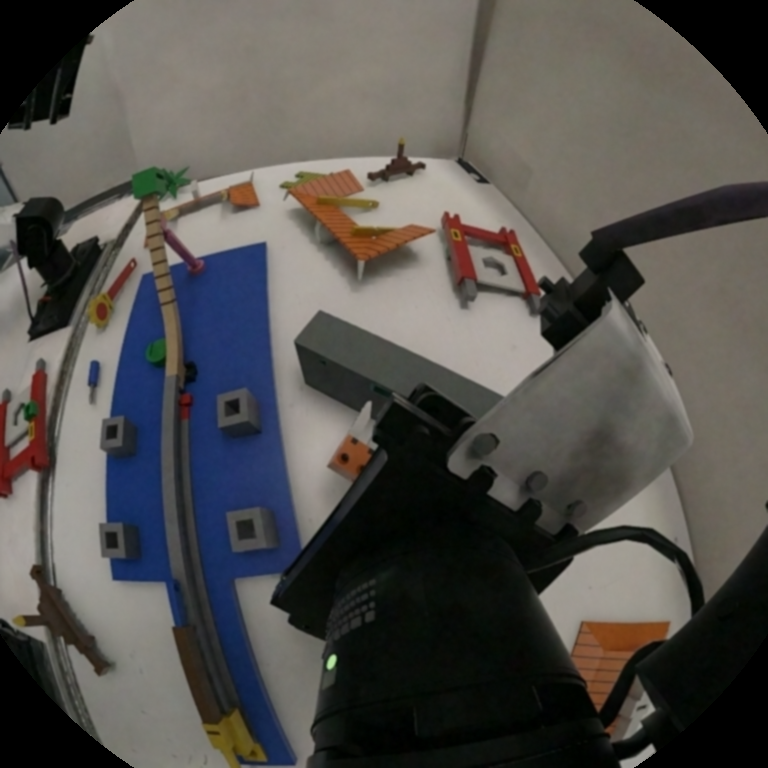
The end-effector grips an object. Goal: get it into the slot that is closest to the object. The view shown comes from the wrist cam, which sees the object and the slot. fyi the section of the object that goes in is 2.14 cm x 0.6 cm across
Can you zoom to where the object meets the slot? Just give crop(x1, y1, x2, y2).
crop(300, 360, 470, 530)
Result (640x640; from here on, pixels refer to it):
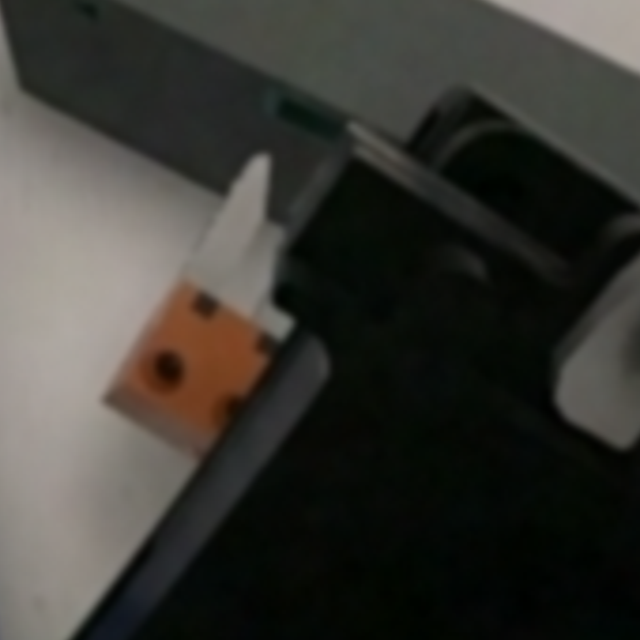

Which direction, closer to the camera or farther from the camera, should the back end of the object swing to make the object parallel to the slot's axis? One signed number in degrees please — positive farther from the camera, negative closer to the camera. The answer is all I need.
+6

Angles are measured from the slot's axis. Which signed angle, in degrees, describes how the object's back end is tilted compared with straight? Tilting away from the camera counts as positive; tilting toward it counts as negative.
-6°

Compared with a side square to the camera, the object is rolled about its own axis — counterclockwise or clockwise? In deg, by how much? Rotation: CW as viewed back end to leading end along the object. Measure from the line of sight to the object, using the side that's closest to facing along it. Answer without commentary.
8° clockwise

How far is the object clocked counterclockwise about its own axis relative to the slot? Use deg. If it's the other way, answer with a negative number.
-16
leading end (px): (302, 187)
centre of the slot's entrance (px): (334, 132)
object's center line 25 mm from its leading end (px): (239, 299)
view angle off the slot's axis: 64°
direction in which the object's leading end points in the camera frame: [0.43, -0.72, 0.54]

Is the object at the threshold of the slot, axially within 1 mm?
no
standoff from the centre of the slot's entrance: 0.012 m
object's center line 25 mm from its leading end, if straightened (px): (236, 302)
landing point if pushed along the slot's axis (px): (333, 133)
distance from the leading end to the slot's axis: 0.001 m
